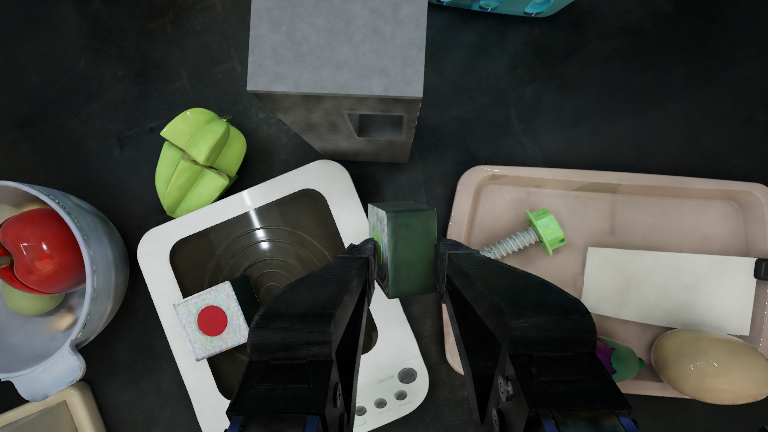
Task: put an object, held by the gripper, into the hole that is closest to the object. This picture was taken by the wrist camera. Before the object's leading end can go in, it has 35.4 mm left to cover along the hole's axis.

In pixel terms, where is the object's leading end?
(398, 205)

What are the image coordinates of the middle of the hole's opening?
(377, 127)

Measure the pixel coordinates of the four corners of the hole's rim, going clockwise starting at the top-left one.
(346, 113), (404, 115), (402, 139), (357, 137)

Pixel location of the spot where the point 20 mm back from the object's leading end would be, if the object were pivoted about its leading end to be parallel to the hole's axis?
(396, 248)

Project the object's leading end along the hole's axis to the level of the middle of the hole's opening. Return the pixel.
(402, 129)

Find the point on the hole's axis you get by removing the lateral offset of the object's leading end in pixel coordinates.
(373, 204)

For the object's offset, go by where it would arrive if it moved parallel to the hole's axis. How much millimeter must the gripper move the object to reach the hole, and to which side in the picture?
12 mm to the left

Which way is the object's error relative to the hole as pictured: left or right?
Right

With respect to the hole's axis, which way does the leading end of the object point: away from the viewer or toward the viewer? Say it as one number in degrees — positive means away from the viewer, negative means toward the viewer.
-9

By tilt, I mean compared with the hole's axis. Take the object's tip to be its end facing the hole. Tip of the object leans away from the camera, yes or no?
No

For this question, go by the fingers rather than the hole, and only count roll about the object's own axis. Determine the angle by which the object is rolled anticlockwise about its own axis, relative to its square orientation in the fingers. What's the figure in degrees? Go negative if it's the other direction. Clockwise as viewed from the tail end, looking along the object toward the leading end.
-15

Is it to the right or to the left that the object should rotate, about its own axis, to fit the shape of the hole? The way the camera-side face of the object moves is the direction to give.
left

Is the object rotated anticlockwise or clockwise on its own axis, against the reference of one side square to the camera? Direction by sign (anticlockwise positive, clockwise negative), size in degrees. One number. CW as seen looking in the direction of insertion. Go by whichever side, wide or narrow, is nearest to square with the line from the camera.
-17

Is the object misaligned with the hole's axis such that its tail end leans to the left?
no

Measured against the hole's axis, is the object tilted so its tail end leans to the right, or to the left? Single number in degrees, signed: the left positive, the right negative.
-5
